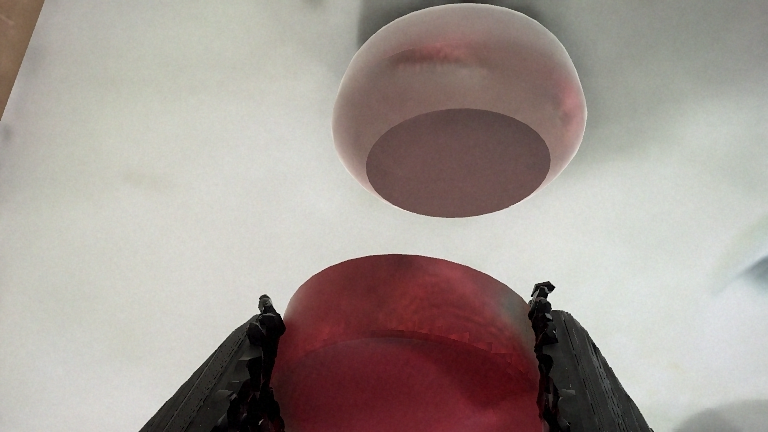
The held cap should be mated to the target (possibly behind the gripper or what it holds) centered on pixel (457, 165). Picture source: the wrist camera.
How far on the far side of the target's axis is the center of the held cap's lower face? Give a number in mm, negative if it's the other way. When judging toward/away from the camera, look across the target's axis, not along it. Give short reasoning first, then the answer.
Leading end at (411, 337), target at (457, 165)
Gap along the axis ≈ 27.8 mm
Pushed straight on, it lands at (417, 210)
Its miss has a component of 45.3 px away from the camera
Scale that way ≈ 5.23 px/mm
Offset = 45.3 / 5.23 = 8.7 mm
Answer: 8.7
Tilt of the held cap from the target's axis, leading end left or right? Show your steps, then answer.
Leading end at (411, 337)
10 mm back along its center line: (406, 396)
If it were straight, that would be at (409, 395)
The difference has a component of 3.1 px left
At about 8.09 px/mm, that's 3.1 / 8.09 = 0.4 mm
Its back end leans asin(0.4 / 10) = 2° that way, so its leading end points right
Answer: Right
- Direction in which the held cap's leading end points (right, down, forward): [0.09, -0.62, 0.78]
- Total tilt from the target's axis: 2 degrees
